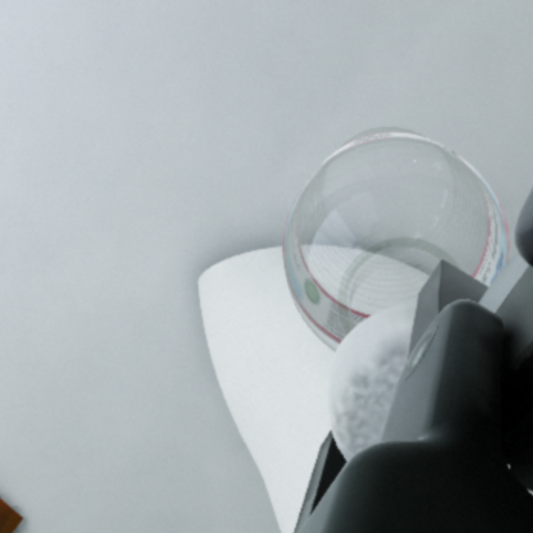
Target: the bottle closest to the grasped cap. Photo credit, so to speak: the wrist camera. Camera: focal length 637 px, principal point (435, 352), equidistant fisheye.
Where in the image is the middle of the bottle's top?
(405, 318)

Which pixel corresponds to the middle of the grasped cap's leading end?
(416, 382)

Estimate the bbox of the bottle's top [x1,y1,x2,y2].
[349, 263, 461, 370]

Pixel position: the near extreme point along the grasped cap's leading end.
(405, 301)

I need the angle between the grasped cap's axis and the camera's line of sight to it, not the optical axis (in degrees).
32°

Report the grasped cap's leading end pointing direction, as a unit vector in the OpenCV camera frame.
[-0.17, -0.47, 0.87]

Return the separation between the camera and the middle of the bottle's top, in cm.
12.5 cm

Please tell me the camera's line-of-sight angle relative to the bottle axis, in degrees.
19°

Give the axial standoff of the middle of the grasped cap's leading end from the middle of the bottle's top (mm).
25.5 mm

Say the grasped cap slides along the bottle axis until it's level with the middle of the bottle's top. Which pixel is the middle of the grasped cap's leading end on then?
(408, 327)

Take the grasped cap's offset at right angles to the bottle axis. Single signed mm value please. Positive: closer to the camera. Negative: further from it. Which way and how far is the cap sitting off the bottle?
-2.0

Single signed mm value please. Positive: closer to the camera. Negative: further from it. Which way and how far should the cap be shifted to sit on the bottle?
2.0

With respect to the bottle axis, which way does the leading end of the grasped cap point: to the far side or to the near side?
near side

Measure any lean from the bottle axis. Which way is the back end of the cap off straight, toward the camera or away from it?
Away from the camera, by 7°.
